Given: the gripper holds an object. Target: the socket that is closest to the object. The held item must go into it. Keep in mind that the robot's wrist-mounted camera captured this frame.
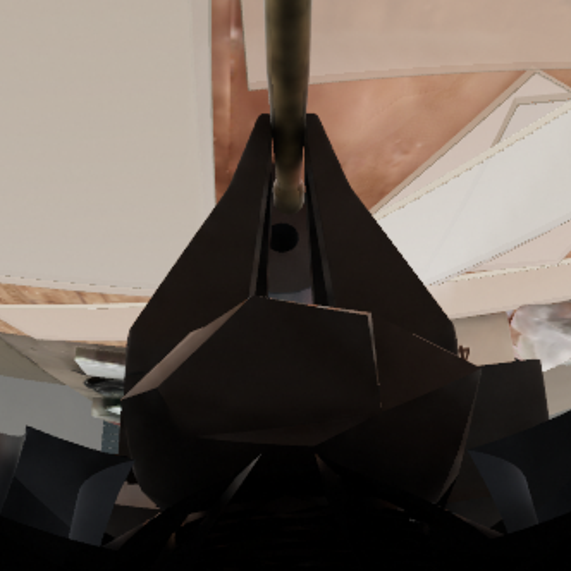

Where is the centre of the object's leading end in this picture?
[288, 202]
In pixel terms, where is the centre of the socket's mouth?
[282, 237]
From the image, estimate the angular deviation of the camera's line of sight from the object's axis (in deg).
28
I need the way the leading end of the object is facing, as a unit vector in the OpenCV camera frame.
[-0.02, 0.51, 0.86]
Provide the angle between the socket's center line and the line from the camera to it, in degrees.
28
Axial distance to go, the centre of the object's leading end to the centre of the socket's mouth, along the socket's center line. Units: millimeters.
20.0 mm
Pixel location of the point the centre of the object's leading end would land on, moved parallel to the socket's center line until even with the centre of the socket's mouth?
[288, 231]
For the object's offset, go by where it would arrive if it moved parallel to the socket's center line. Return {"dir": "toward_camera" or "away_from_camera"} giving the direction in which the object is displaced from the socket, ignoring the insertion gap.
{"dir": "away_from_camera"}
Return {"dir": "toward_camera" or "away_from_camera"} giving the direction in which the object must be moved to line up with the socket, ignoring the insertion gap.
{"dir": "toward_camera"}
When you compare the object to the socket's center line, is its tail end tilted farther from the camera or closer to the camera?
closer
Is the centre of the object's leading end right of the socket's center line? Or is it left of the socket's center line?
right
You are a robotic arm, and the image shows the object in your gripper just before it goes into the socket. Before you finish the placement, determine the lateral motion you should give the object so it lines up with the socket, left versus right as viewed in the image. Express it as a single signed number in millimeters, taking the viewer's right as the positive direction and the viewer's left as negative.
-2.3 mm
